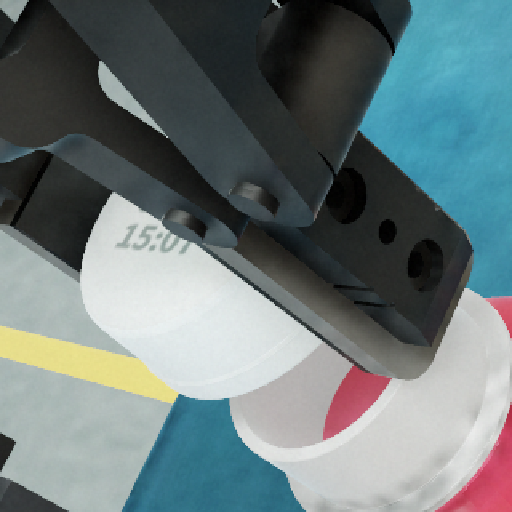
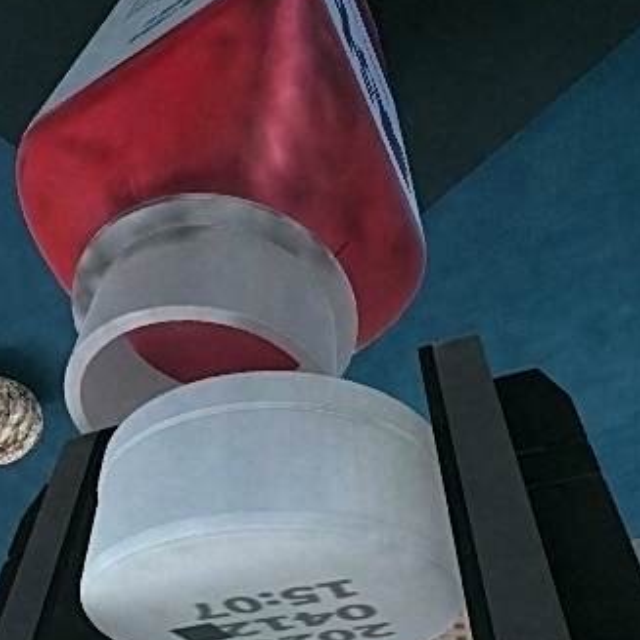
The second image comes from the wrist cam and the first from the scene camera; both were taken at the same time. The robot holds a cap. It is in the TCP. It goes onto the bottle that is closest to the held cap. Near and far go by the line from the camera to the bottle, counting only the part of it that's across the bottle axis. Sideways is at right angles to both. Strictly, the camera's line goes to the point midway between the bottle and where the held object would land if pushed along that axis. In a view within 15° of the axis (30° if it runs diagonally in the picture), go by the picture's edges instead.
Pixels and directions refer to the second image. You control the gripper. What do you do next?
Tilt the cap's rear end 2° to the left and 3° toward the viewer, pivoting on its leading end. Move the cap 9.9 mm to the left and 1.6 mm toward the viewer. Then guide it straight on.
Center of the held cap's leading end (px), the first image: [264, 276]
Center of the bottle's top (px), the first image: [321, 348]
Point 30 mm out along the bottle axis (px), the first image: [175, 237]
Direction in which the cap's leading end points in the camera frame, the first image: [0.58, 0.55, 0.60]
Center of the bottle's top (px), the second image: [203, 416]
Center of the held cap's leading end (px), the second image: [277, 485]
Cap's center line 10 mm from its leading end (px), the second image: [276, 561]
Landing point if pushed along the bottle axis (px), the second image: [280, 433]
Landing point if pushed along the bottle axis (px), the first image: [300, 305]
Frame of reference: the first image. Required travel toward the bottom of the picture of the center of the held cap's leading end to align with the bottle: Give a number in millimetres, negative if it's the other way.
3.1
